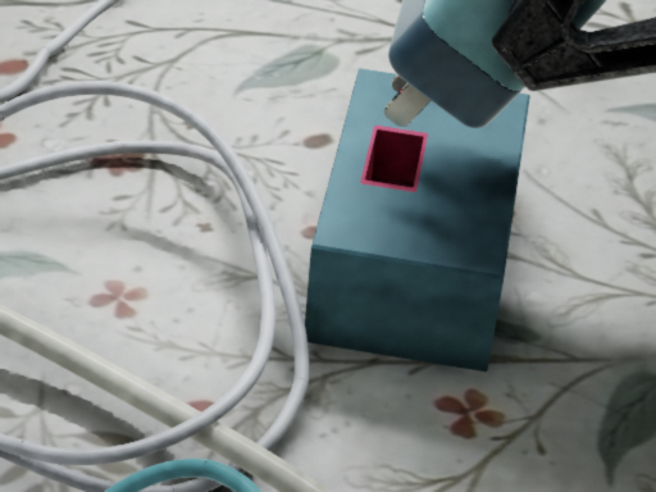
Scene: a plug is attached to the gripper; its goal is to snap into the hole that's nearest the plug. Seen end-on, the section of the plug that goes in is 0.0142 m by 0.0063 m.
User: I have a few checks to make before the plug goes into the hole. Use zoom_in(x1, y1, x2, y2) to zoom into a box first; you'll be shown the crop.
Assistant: zoom_in(310, 0, 590, 280)
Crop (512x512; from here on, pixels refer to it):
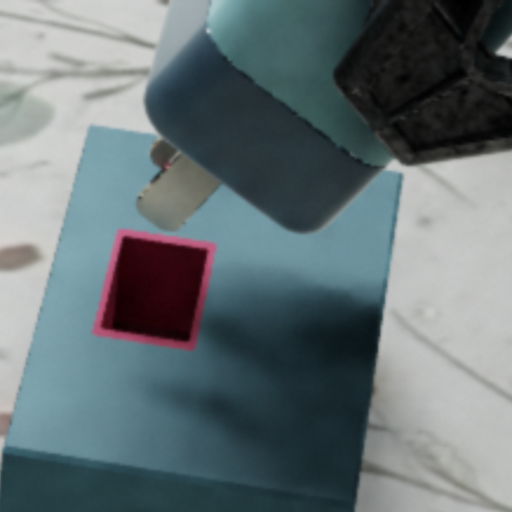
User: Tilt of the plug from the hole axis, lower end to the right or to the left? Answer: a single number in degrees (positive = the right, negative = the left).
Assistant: -32
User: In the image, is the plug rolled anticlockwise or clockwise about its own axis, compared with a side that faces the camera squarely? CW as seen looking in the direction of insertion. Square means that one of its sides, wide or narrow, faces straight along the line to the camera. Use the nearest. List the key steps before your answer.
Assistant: Across its lower end, its midline runs from [137, 179] to [177, 209]
Square to the camera, that would run from [138, 177] to [175, 211]
So it's rolled about 14° anticlockwise
=> Anticlockwise
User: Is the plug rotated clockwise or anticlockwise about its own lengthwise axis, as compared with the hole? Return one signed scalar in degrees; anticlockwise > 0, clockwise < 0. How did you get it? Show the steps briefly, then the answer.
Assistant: Across its lower end, its midline runs from [137, 179] to [177, 209]
Matched to the hole, that would run from [137, 180] to [177, 208]
So it's rolled about 2° clockwise
=> -2
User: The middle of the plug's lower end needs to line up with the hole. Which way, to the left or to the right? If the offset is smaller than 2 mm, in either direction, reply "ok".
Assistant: ok
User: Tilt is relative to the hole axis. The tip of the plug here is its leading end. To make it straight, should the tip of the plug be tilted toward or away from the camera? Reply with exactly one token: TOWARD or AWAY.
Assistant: AWAY
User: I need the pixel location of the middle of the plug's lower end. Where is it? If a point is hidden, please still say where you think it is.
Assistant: [157, 194]
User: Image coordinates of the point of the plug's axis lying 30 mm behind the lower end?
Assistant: [314, 27]
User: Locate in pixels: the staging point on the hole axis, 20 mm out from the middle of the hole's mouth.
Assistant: [170, 159]
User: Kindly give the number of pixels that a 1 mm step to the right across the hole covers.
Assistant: 8.1
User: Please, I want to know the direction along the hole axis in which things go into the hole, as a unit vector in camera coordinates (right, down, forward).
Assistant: [-0.07, 0.75, 0.66]
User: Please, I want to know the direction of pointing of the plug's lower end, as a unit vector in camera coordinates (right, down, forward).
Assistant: [-0.59, 0.61, 0.52]
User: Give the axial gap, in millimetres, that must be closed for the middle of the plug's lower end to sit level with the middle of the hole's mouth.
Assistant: 14.2 mm
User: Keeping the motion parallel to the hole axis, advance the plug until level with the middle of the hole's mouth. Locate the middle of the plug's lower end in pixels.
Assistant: [146, 285]
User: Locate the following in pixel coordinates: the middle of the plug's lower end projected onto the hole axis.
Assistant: [166, 197]
